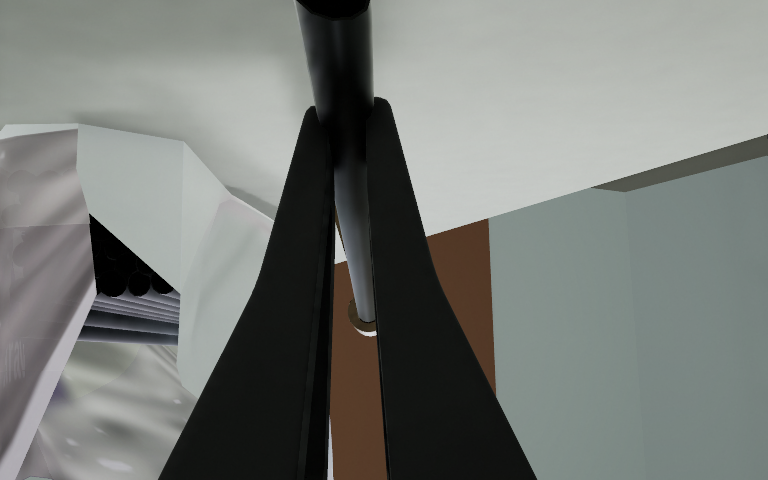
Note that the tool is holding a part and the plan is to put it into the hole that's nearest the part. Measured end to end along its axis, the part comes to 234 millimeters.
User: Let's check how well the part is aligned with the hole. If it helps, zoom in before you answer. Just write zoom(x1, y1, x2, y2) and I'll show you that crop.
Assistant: zoom(320, 260, 420, 360)
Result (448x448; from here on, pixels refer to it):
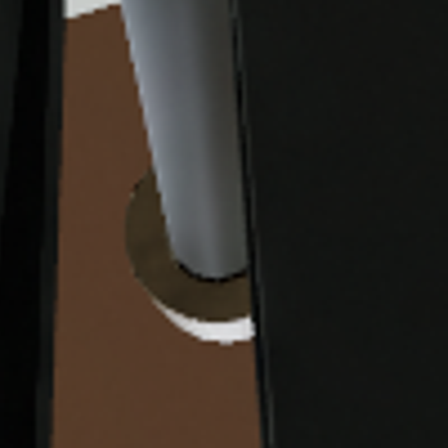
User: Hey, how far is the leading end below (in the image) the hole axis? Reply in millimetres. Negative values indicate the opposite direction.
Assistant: 0.5
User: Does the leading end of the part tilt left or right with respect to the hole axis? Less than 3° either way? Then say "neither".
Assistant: neither
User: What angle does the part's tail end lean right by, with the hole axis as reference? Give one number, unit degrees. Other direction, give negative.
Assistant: 0
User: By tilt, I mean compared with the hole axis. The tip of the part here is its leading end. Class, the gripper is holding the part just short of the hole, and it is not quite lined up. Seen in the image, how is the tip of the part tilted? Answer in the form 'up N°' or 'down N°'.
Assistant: down 5°
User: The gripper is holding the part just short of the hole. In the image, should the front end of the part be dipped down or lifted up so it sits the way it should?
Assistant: up
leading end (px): (216, 231)
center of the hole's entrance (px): (217, 230)
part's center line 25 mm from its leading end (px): (211, 187)
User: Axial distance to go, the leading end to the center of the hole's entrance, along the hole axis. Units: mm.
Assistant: Can't tell exactly when looking along the axis: about 0 to 19 mm. A side view would settle it.
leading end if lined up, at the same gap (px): (215, 226)
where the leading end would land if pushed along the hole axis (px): (217, 235)
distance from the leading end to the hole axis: 0.5 mm
